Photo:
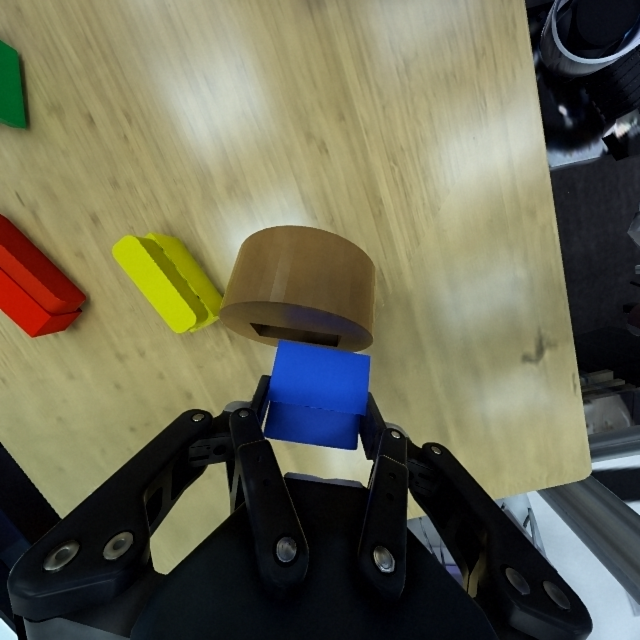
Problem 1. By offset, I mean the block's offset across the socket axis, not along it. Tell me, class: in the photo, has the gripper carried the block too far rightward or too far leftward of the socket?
It has carried it too far rightward.
